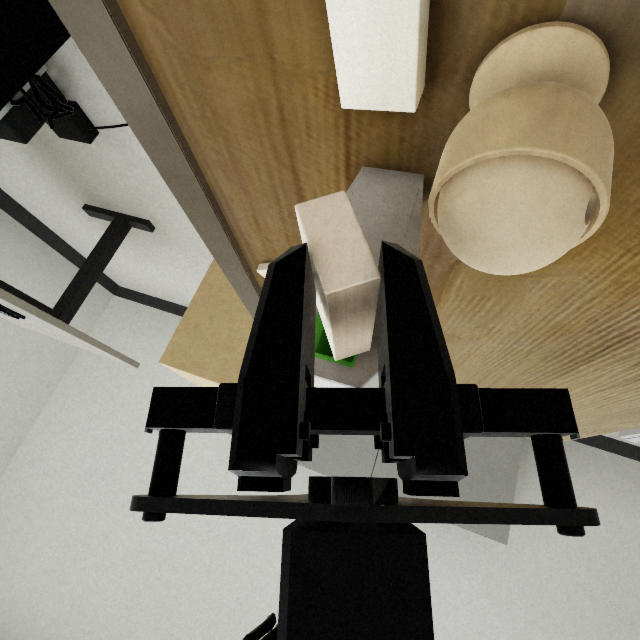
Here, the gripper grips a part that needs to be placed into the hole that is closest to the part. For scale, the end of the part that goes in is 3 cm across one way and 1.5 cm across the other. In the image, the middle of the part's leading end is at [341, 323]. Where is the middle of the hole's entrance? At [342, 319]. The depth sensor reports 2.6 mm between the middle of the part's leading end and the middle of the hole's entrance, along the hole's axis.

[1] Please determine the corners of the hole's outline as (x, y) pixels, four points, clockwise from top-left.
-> [332, 280], [375, 289], [352, 362], [307, 350]
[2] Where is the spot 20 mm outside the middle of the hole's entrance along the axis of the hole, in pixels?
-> [337, 297]
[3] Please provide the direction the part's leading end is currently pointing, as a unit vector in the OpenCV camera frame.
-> [0.08, 0.38, 0.92]
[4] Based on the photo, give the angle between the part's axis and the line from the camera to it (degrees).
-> 22
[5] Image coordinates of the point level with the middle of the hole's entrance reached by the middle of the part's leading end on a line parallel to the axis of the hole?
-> [341, 325]
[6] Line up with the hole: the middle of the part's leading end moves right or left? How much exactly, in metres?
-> 0.0006 m right
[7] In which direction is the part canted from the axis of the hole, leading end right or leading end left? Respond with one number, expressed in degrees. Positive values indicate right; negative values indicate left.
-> -3
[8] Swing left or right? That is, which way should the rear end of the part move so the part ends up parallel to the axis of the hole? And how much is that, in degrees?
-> 3° left
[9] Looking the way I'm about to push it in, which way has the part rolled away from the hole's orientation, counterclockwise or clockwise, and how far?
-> Counterclockwise, 35°.
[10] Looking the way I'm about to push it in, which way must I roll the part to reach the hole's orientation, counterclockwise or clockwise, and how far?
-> Clockwise, 35°.
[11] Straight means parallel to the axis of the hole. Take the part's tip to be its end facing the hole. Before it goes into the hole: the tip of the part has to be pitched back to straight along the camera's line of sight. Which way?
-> Toward the lens
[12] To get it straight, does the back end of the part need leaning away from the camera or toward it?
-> Away from the camera
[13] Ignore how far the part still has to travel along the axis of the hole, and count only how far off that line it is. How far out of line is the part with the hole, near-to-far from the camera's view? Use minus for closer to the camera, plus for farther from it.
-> -2.8 mm
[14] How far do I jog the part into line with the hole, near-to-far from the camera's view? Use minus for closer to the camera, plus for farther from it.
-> +2.8 mm
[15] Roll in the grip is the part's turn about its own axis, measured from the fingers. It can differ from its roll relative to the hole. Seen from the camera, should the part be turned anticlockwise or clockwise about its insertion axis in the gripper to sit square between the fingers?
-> Clockwise
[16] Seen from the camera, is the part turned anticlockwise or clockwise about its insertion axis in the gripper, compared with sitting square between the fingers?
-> Anticlockwise
